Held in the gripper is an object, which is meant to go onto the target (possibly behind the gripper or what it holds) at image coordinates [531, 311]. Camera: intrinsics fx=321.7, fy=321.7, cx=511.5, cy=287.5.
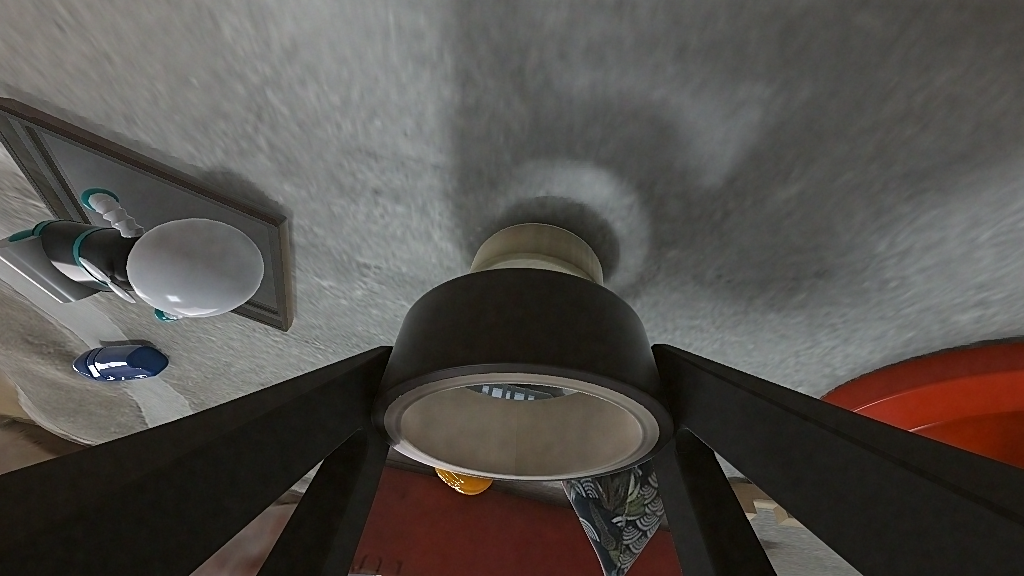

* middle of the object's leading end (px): [521, 355]
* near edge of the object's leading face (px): [534, 266]
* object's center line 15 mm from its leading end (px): [519, 429]
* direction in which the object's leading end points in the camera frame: [0.05, -0.71, 0.71]
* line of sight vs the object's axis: 56.9 degrees
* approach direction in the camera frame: [0.15, -0.68, 0.72]
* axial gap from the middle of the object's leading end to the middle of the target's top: 10.8 mm
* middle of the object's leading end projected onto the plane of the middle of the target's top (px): [527, 316]
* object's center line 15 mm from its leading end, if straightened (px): [510, 427]
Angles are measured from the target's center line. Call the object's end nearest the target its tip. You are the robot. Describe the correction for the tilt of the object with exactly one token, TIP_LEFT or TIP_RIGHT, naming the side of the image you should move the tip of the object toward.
TIP_RIGHT
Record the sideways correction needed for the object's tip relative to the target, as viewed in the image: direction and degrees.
Right, 6.0°
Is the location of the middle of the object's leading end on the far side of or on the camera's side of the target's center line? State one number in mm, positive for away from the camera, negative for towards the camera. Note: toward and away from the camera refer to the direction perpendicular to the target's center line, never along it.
1.8
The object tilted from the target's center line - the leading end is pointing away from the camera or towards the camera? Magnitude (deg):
towards, 1.5 degrees
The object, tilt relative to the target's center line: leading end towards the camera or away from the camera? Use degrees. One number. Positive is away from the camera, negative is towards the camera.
-1.5
